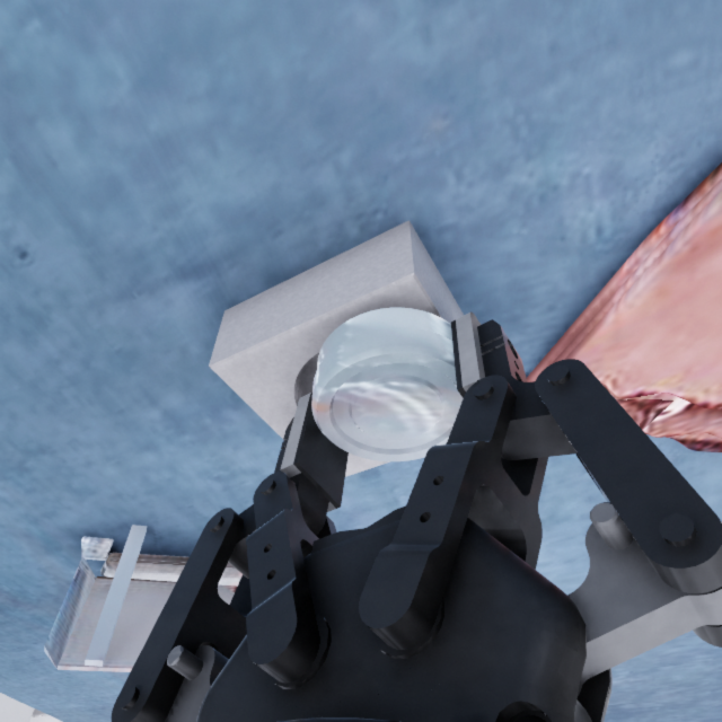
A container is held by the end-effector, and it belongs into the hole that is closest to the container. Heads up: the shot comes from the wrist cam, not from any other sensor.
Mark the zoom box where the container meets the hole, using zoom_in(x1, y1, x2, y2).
zoom_in(240, 210, 590, 560)
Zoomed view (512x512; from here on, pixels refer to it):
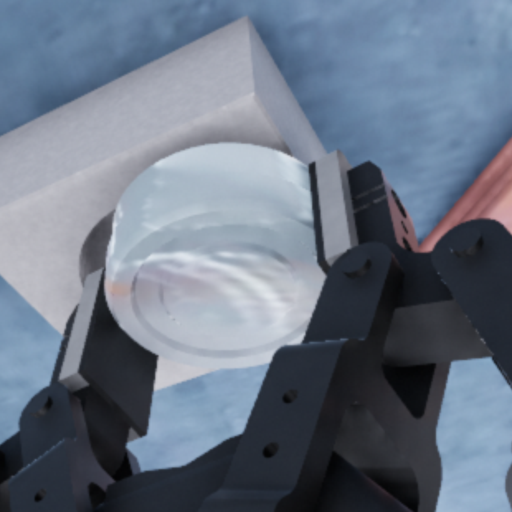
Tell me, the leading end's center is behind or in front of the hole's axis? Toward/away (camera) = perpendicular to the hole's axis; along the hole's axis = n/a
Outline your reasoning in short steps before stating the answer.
Leading end at (223, 225), hole at (187, 272)
Gap along the axis ≈ 2.2 mm
Pushed straight in, it lands at (223, 218)
Its miss has a component of 53.0 px toward the viewer
Scale that way ≈ 2.99 px/mm
Offset = 53.0 / 2.99 = 17.7 mm
Answer: in front
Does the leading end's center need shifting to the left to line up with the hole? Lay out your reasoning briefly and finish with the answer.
Leading end at (223, 225), hole at (187, 272)
Gap along the axis ≈ 2.2 mm
Pushed straight in, it lands at (223, 218)
Its miss has a component of 36.8 px to the right
Scale that way ≈ 4.19 px/mm
Offset = 36.8 / 4.19 = 8.8 mm
Answer: yes
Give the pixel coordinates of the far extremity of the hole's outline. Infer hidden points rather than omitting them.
(190, 342)
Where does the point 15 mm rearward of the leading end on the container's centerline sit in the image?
(227, 272)
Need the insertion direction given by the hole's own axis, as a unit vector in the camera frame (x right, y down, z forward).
[0.01, -0.68, 0.73]
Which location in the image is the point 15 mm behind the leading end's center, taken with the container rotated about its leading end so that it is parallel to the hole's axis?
(225, 272)
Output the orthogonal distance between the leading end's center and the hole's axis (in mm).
19.8
